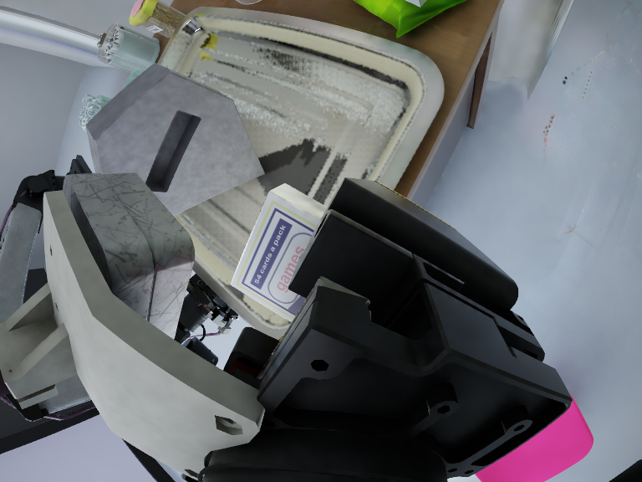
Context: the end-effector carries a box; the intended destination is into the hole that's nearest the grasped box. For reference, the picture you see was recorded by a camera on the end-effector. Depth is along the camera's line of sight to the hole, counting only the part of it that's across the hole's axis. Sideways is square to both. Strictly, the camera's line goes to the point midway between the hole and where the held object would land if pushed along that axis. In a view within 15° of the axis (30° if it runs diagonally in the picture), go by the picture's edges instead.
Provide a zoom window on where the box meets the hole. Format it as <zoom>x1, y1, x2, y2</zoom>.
<zoom>60, 20, 340, 300</zoom>
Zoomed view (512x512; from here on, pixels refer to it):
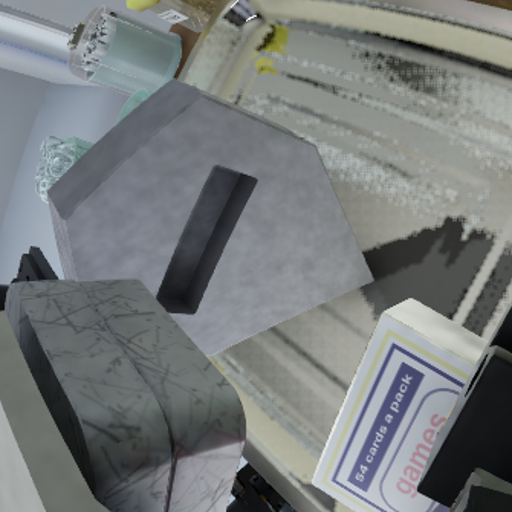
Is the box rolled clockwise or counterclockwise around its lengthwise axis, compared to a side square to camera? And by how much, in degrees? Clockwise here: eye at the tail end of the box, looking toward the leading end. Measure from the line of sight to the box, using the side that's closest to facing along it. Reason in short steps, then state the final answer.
Across its leading end, its midline runs from (323, 469) to (396, 302)
Square to the camera, that would run from (304, 482) to (409, 305)
So it's rolled about 30° counterclockwise
Answer: 30° counterclockwise
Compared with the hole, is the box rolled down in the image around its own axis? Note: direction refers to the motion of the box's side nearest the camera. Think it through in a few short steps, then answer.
Across its leading end, its midline runs from (323, 469) to (396, 302)
Matched to the hole, that would run from (317, 474) to (401, 300)
So it's rolled about 8° down in the image
Answer: yes
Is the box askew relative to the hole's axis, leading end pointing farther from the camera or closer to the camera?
closer
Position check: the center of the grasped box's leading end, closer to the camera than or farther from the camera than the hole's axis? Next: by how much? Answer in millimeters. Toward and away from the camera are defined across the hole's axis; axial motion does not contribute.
0.2 mm closer
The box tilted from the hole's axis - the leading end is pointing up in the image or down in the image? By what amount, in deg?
11° down
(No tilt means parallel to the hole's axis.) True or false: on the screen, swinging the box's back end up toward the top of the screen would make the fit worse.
True
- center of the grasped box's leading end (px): (355, 392)
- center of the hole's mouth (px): (202, 244)
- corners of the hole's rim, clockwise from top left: (214, 163), (259, 178), (195, 314), (150, 311)
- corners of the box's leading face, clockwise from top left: (381, 309), (410, 295), (338, 454), (307, 484)
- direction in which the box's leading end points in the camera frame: [-0.86, -0.50, 0.02]
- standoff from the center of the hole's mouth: 86.2 mm
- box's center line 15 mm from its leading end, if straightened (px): (394, 428)
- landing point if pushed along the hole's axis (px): (201, 244)
